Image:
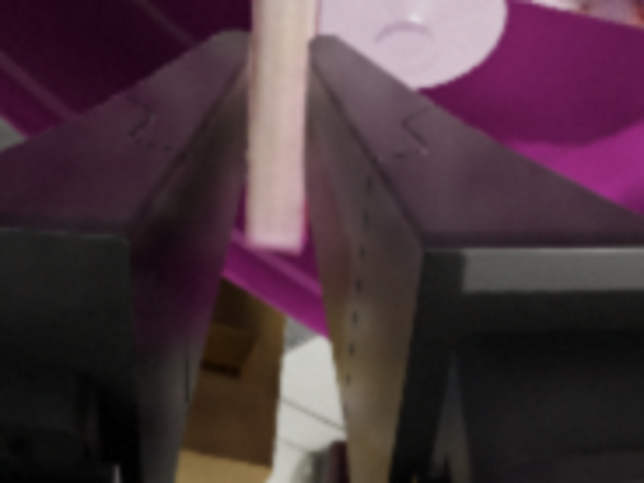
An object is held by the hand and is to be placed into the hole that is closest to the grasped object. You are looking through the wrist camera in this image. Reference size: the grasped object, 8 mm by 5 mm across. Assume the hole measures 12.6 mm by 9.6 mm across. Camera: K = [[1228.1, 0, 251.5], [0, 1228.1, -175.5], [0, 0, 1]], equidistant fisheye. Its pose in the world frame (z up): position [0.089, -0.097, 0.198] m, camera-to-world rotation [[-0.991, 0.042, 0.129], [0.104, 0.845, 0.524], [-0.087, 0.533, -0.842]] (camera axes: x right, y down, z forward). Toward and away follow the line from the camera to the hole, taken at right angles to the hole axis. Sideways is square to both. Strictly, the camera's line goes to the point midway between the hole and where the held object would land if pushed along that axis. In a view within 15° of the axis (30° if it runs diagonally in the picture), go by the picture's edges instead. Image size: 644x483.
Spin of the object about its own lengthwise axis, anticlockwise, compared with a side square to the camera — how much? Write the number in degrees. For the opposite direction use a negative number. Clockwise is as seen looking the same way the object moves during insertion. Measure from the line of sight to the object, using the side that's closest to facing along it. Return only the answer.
-14
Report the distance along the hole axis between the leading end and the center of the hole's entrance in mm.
33 mm
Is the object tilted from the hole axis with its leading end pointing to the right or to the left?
right
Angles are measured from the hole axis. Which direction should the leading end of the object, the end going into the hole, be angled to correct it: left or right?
left
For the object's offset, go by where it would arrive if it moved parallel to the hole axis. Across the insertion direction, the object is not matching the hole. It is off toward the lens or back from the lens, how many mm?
Toward the lens, 2 mm.
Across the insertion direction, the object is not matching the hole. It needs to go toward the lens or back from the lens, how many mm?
Back from the lens, 2 mm.
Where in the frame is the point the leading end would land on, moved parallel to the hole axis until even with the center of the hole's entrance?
(216, 358)
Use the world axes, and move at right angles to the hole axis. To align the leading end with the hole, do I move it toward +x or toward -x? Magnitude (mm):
1 mm -x
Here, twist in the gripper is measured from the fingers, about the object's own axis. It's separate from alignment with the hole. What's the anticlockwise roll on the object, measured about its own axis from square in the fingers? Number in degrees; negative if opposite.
-14
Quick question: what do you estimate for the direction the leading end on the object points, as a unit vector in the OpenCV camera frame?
[-0.03, 0.98, 0.19]
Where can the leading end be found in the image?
(275, 243)
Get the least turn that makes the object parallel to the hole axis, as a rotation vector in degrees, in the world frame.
[-20, 8, -15]
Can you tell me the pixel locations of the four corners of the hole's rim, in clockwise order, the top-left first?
(186, 316), (260, 333), (256, 382), (179, 364)
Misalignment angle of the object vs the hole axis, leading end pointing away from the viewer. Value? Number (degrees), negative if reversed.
-17
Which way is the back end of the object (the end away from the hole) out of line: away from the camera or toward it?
Away from the camera
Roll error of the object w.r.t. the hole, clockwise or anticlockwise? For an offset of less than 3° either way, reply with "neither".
clockwise
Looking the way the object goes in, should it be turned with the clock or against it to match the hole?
Against it
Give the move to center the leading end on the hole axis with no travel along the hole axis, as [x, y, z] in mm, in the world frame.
[-0.5, 0.2, -2.0]
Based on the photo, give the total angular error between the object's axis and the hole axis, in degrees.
26
